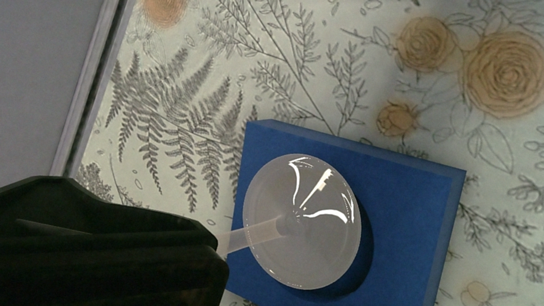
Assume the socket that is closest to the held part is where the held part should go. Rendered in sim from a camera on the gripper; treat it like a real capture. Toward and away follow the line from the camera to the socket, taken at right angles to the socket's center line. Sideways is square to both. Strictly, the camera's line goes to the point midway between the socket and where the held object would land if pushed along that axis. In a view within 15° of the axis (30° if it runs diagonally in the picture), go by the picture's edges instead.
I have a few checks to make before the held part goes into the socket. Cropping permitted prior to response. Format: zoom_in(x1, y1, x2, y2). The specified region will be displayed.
zoom_in(180, 26, 460, 306)
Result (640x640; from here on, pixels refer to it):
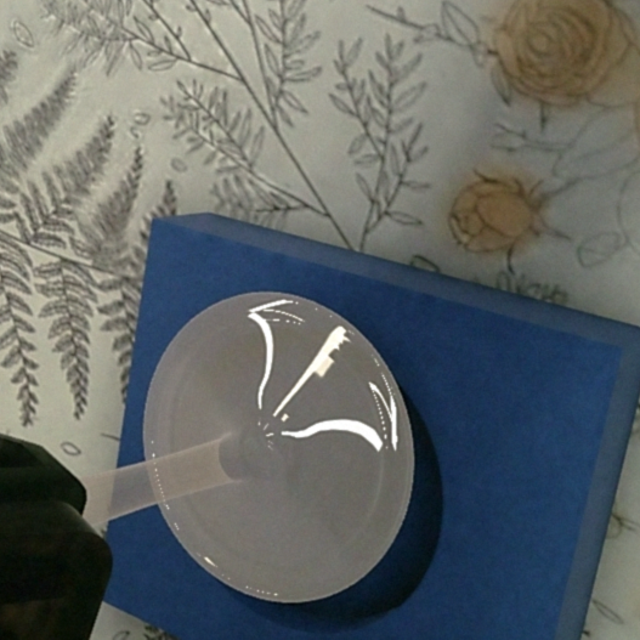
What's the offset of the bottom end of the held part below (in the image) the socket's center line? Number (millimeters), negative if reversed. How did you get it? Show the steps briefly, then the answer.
Leading end at (273, 446), socket at (297, 481)
Gap along the axis ≈ 3.5 mm
Pushed straight in, it lands at (281, 442)
Its miss has a component of 41.4 px toward the top of the picture
Scale that way ≈ 4.44 px/mm
Offset = 41.4 / 4.44 = 9.3 mm
Answer: -9.3
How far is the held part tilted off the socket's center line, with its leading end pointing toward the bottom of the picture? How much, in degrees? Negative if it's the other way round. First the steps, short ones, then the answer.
Leading end at (273, 446)
50 mm back along its center line: (141, 485)
If it were straight, that would be at (142, 501)
The difference has a component of 14.8 px toward the top of the picture
At about 5.22 px/mm, that's 14.8 / 5.22 = 2.8 mm
Its rear end leans asin(2.8 / 50) = 3° that way, so its leading end points toward the bottom of the picture
Answer: 3
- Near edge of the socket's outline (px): (425, 425)
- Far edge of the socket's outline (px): (184, 530)
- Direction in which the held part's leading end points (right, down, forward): [0.55, -0.05, 0.83]
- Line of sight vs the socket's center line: 33°
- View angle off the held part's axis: 32°
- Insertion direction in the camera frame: [0.55, -0.11, 0.83]
